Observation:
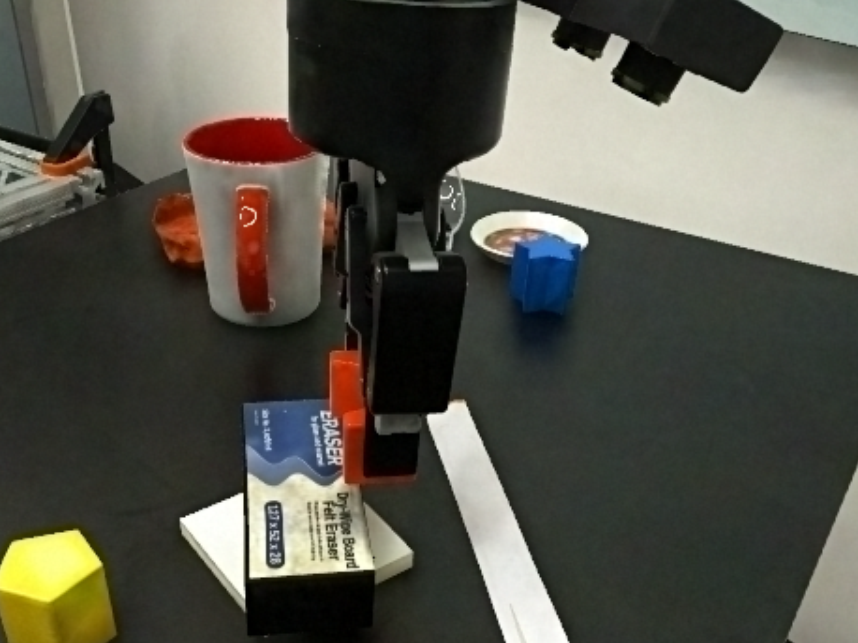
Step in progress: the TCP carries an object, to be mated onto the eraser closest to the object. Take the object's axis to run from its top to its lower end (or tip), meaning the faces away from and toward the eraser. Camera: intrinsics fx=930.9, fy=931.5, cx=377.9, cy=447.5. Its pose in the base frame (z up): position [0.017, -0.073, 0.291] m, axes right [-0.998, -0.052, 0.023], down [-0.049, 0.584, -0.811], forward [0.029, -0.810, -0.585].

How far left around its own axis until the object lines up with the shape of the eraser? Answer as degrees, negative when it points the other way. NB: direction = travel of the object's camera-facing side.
1
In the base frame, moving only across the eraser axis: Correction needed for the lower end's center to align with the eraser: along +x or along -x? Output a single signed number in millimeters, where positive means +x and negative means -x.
29.6
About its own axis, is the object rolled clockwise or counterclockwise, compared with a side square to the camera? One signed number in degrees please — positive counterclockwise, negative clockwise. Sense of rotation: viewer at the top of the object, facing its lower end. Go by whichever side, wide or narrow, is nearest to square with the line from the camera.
9
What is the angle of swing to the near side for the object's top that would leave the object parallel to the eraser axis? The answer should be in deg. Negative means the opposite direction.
1
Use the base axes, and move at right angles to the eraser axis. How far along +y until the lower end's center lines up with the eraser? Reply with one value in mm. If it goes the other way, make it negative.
4.9
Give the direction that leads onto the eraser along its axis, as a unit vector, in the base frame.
[0.00, 0.00, -1.00]
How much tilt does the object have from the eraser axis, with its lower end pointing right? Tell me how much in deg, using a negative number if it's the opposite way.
-1
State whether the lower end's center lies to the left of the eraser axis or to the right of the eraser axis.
Right
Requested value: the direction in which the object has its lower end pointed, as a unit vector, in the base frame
[0.01, 0.02, -1.00]
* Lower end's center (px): (370, 442)
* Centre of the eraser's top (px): (301, 478)
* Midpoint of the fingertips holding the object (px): (377, 437)
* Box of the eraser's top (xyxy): [240, 397, 378, 585]
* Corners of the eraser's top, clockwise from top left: (240, 402), (345, 397), (378, 575), (244, 585)
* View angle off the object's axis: 56 degrees
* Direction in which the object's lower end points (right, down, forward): [-0.03, 0.82, 0.57]
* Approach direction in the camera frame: [-0.02, 0.81, 0.59]
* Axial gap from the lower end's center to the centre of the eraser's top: 17.9 mm
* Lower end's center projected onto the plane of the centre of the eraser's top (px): (369, 475)
